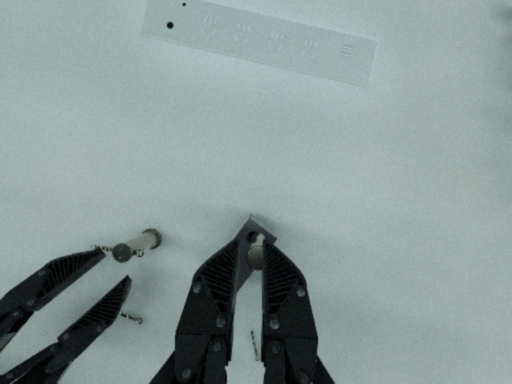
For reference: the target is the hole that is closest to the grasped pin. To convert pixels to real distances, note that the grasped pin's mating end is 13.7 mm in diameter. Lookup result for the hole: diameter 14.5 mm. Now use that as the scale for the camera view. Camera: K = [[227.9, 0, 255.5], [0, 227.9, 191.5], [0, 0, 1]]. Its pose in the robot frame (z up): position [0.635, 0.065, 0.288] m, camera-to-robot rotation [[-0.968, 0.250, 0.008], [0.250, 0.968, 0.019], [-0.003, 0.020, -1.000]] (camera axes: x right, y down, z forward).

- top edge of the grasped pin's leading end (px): (258, 232)
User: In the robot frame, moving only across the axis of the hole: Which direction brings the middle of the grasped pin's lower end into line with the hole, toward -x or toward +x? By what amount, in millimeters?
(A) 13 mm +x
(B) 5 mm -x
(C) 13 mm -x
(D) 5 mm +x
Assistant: D
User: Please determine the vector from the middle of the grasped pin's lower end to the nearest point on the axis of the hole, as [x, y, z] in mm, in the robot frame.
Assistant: [5.1, 1.1, 0.0]
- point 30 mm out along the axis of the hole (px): (253, 245)
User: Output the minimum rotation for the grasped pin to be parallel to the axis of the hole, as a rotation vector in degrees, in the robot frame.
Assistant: [0, 0, 0]
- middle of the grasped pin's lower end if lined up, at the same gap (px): (253, 241)
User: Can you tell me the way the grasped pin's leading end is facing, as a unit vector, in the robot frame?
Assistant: [0.00, 0.01, -1.00]
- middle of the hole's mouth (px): (253, 238)
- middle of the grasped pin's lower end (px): (258, 239)
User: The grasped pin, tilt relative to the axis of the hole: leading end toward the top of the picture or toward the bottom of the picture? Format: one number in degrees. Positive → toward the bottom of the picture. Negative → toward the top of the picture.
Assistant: 0
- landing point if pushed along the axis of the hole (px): (258, 235)
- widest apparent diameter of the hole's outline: 14 px
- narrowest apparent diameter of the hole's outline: 13 px
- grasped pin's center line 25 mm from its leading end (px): (258, 245)
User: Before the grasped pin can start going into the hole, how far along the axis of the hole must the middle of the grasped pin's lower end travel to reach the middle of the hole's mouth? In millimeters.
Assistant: Unclear from nearly end-on: probably 0 to 20 mm. A side view would settle it.
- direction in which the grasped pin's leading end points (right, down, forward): [0.00, -0.01, 1.00]
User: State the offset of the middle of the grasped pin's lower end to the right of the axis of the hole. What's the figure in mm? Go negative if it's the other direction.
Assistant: 5
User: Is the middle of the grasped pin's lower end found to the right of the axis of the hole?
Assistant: yes
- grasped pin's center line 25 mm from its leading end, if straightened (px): (258, 245)
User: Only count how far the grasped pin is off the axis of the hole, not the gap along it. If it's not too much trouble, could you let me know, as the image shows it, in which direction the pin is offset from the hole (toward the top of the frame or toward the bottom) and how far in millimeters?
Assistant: Toward the top of the frame, 2 mm
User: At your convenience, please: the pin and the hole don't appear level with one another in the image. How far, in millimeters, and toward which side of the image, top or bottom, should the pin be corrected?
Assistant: Toward the bottom, 2 mm
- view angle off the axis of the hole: 13°
